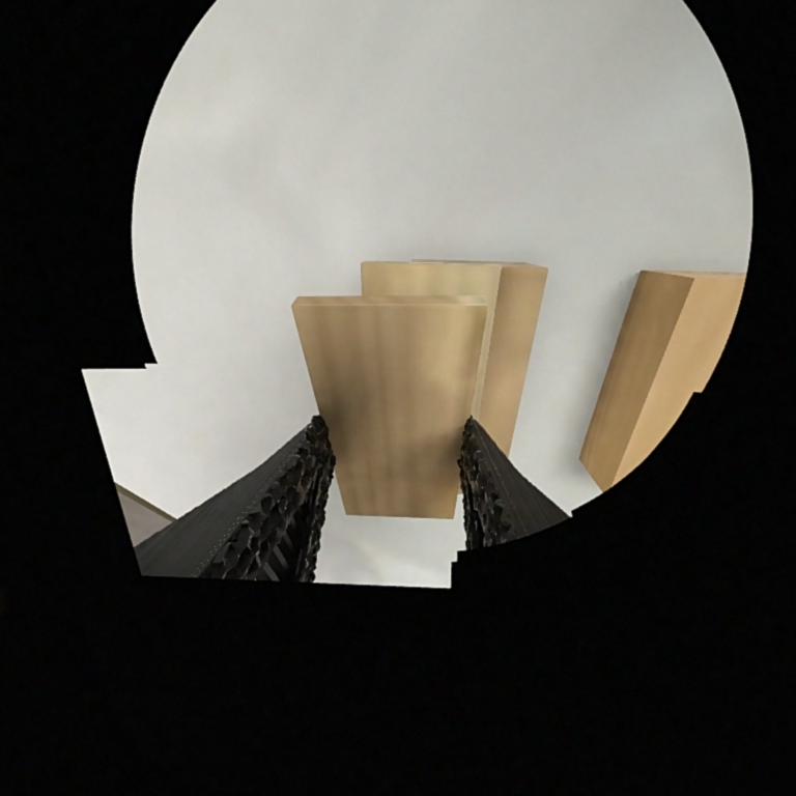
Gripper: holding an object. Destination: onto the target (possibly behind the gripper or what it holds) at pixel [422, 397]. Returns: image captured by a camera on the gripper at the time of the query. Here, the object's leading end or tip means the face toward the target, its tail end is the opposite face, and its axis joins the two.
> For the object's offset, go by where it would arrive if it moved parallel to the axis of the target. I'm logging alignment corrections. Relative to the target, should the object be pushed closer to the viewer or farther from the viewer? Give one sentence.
It should be pushed closer to the viewer.

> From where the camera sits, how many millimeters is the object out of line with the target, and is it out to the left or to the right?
9.3 mm, to the left

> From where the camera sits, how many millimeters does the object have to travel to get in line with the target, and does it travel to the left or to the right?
9.3 mm, to the right

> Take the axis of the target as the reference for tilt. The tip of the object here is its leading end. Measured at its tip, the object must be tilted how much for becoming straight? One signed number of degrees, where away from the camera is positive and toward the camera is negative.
+15.1°

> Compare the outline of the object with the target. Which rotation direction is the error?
Counterclockwise

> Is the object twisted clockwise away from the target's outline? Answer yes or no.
No

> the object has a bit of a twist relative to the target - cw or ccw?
ccw
